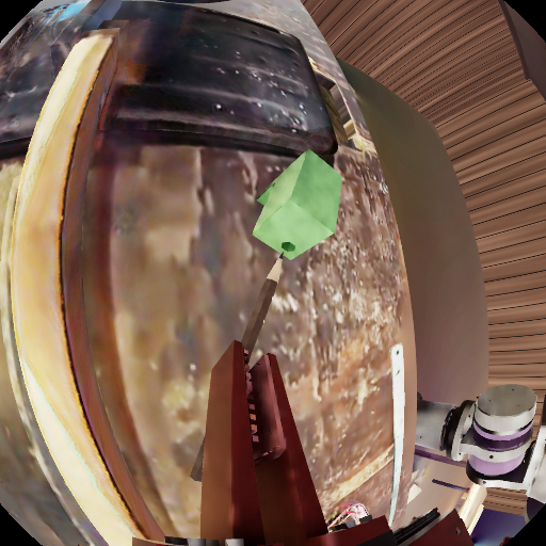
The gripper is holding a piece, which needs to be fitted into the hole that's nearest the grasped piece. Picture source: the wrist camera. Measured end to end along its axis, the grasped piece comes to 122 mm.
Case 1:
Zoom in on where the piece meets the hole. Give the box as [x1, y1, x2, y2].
[220, 240, 330, 350]
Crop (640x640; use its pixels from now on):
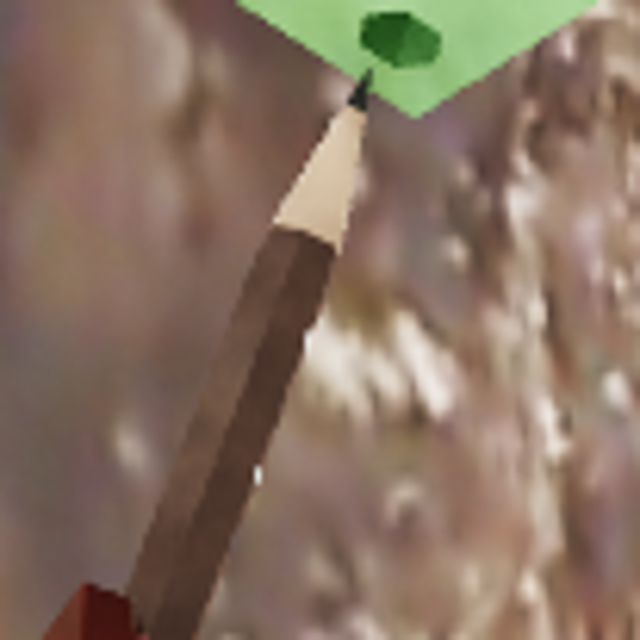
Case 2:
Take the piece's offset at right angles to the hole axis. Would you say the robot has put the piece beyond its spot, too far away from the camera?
No
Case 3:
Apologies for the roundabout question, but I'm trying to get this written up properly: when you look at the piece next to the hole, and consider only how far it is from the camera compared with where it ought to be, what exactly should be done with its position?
Move it farther from the camera
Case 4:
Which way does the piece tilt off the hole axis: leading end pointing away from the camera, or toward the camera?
Toward
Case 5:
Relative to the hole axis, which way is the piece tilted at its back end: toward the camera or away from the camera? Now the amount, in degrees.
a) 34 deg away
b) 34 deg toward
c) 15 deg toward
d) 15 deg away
d
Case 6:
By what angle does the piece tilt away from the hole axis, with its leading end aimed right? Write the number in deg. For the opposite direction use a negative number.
3
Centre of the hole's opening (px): [400, 39]
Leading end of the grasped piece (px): [369, 71]
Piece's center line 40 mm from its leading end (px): [199, 517]
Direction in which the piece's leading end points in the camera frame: [0.34, -0.89, 0.30]
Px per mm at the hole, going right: 11.3
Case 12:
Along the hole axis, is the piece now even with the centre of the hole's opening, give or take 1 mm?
No
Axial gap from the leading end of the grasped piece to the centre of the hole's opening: 6.0 mm
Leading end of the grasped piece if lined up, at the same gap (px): [384, 91]
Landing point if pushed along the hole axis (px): [386, 20]
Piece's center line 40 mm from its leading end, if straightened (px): [230, 498]
